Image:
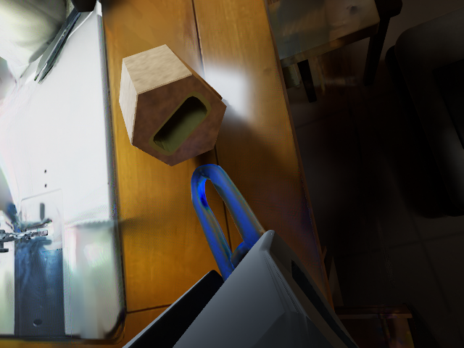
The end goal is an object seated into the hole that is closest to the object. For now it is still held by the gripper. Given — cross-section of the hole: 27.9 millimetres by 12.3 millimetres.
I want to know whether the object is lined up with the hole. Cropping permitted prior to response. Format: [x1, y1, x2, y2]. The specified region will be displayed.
[40, 30, 300, 290]
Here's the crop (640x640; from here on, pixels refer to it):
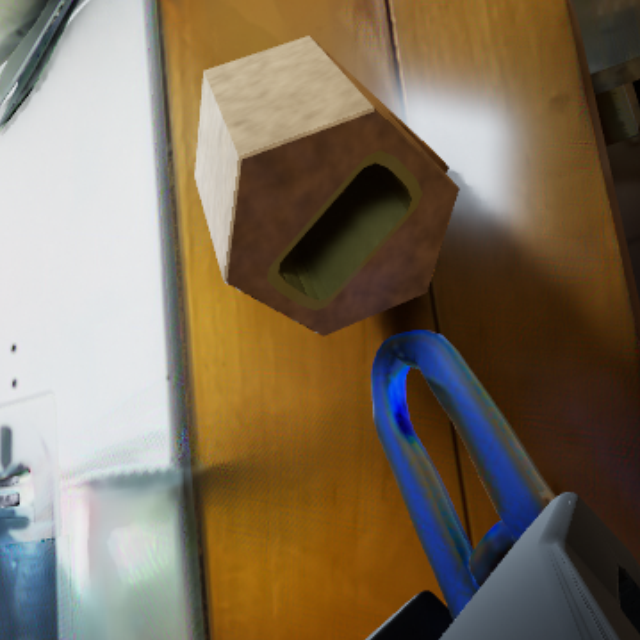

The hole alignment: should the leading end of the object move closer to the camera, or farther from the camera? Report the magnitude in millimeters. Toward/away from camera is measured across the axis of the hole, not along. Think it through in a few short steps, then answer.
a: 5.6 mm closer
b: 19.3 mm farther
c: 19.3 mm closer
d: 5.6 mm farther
Leading end at [393, 342], hole at [346, 234]
Gap along the axis ≈ 10.1 mm
Pushed straight in, it lands at [377, 313]
Its miss has a component of 83.5 px farther from the camera
Scale that way ≈ 4.33 px/mm
Offset = 83.5 / 4.33 = 19.3 mm
=> c

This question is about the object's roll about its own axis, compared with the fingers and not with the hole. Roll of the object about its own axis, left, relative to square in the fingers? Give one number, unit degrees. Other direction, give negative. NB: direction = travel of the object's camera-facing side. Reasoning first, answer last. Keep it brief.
Across its leading end, its midline runs from [379, 355] to [408, 329]
Square in the fingers, that would run from [379, 355] to [408, 329]
So it's rolled about 0°
=> 0

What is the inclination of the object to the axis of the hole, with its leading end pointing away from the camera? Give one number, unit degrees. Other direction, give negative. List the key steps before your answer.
Leading end at [393, 342]
30 mm back along its center line: [460, 474]
If it were straight, that would be at [455, 453]
The difference has a component of 23.9 px farther from the camera
At about 3.65 px/mm, that's 23.9 / 3.65 = 6.5 mm
Its rear end leans asin(6.5 / 30) = 13° that way, so its leading end points closer to the camera
=> -13

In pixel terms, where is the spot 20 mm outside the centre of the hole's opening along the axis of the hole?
[381, 294]

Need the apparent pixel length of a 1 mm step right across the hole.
5.6

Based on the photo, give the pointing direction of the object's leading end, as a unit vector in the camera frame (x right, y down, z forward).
[-0.43, -0.74, 0.52]
